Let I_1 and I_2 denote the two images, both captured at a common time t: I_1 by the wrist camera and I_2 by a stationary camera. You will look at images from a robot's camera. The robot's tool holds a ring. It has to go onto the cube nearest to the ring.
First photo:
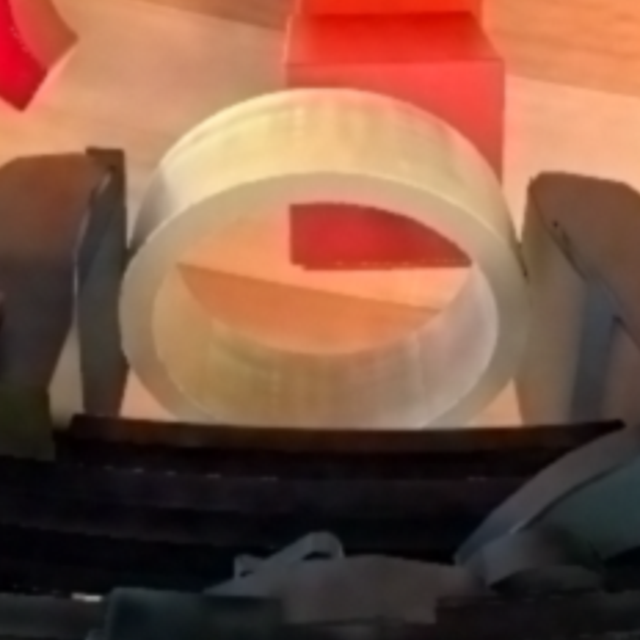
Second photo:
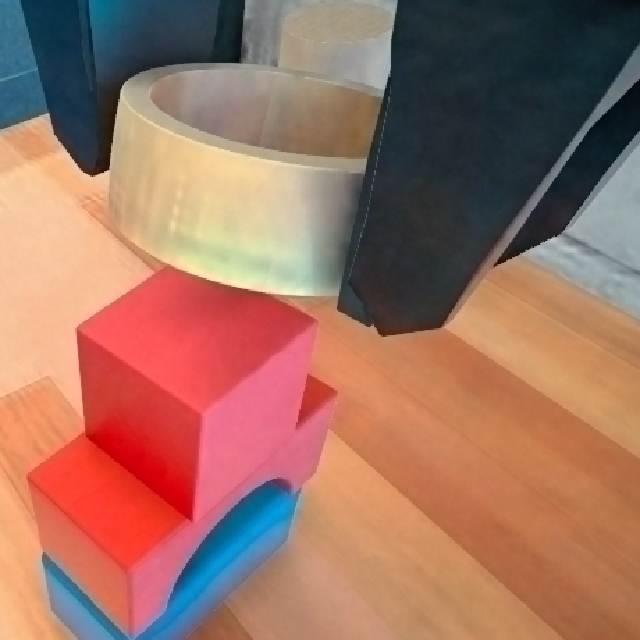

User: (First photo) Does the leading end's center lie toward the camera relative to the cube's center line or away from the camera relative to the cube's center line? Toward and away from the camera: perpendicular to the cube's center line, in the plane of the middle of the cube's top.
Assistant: toward

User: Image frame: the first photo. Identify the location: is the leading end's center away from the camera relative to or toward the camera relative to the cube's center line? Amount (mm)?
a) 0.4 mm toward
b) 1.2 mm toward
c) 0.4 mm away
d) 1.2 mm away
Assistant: b
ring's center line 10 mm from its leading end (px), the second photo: (275, 145)
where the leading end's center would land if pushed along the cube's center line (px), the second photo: (240, 349)
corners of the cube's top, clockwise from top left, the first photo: (282, 64), (508, 58), (502, 261), (289, 269)
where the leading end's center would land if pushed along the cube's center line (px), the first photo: (321, 169)
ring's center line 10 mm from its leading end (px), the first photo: (324, 306)

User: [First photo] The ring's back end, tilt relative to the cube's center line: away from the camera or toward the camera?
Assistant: away
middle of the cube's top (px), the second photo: (194, 321)
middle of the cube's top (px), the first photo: (396, 168)

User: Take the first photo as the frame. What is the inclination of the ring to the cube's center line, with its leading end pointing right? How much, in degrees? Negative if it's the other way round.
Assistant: 2

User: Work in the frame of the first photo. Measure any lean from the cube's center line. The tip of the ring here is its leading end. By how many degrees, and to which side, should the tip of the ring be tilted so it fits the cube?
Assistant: 2° to the left
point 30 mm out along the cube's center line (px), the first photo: (419, 264)

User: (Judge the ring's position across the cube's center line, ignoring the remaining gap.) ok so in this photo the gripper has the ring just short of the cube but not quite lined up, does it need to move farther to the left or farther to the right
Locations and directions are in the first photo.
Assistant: farther to the right

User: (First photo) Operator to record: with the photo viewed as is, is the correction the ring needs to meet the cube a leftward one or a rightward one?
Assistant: Rightward
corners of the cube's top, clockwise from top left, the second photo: (72, 326), (187, 248), (322, 317), (202, 415)
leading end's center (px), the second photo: (255, 218)
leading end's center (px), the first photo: (324, 246)
